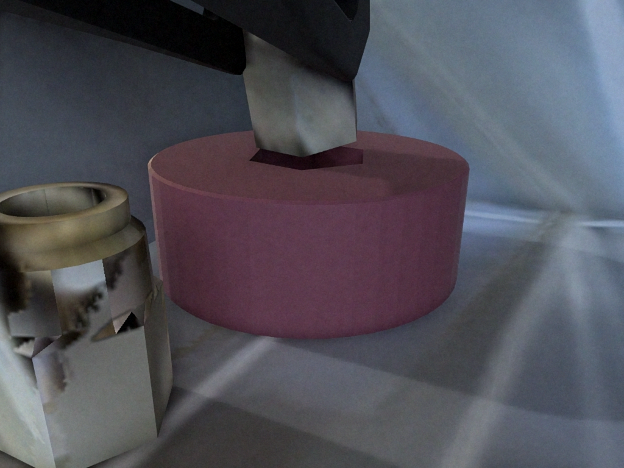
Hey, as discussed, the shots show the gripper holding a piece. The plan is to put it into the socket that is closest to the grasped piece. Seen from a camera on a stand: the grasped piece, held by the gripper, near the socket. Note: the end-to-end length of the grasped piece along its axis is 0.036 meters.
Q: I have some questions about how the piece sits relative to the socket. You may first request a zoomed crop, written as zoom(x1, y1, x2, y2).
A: zoom(210, 10, 400, 200)
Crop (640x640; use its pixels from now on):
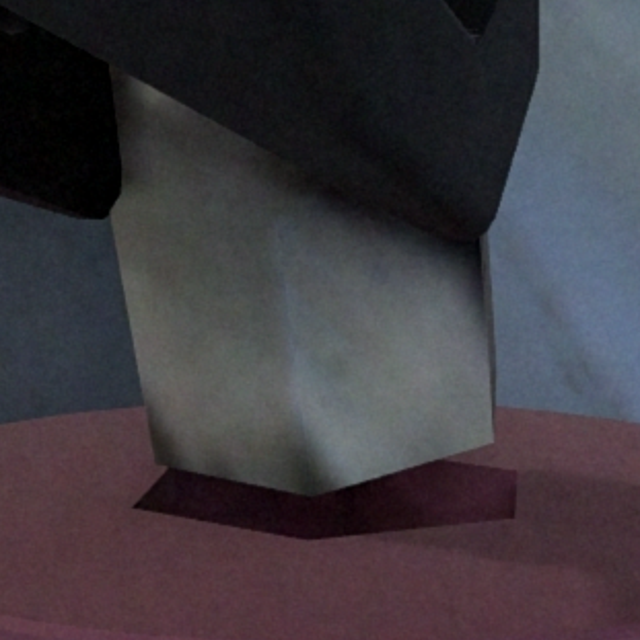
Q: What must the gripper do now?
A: Tilt the piece's rear end 6.5° to the right and 12.3° further from the camera, pivoting on its bottom. Then guide it straight in.
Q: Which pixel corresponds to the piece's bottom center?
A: (331, 414)
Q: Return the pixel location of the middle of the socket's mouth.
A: (333, 488)
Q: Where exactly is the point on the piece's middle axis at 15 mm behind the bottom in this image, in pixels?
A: (309, 227)
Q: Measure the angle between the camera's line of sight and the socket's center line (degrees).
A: 77.4°
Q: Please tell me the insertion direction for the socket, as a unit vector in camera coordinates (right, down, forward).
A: [-0.01, 0.93, 0.36]
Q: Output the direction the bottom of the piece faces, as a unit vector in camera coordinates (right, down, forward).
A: [0.11, 0.83, 0.55]
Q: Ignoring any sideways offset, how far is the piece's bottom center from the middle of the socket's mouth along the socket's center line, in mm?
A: 6.0 mm
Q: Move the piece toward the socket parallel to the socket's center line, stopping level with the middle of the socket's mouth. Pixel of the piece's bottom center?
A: (331, 488)
